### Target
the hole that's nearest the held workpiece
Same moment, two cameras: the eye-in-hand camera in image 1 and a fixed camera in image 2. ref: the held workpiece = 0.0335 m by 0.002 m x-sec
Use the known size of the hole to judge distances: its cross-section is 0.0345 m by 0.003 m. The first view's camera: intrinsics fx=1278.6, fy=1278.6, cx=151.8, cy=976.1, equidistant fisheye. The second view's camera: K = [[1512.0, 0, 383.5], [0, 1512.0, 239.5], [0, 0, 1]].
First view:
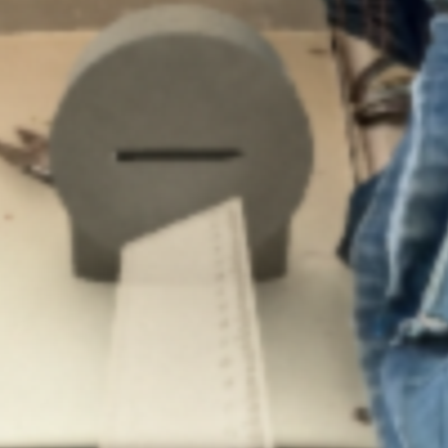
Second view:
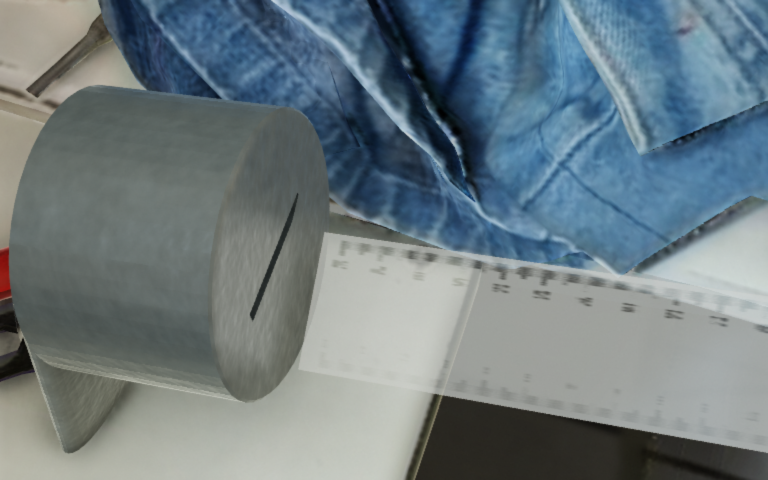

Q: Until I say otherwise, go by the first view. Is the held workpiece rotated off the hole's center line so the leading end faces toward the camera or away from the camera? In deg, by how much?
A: 0.9° away

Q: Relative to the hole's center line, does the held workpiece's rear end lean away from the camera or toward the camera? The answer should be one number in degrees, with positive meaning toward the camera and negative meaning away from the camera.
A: 0.9

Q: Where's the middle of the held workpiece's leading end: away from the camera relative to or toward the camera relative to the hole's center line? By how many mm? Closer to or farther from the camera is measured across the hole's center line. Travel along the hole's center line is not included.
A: 18.6 mm away

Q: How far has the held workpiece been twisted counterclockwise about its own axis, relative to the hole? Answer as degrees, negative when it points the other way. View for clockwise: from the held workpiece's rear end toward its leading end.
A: 25.1
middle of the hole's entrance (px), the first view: x=181, y=154
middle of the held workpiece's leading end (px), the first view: x=182, y=224
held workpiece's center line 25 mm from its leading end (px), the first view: x=182, y=253
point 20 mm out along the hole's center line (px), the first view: x=181, y=175
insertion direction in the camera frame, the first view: [0.01, -0.79, 0.61]
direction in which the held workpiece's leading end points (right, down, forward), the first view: [0.02, -0.78, 0.62]
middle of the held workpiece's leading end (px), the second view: x=312, y=300
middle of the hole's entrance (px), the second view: x=275, y=255
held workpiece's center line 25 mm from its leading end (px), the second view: x=410, y=316
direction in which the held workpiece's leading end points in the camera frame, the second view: [-0.94, -0.13, 0.33]
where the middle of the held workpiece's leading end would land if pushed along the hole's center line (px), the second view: x=294, y=298
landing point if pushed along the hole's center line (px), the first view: x=182, y=218
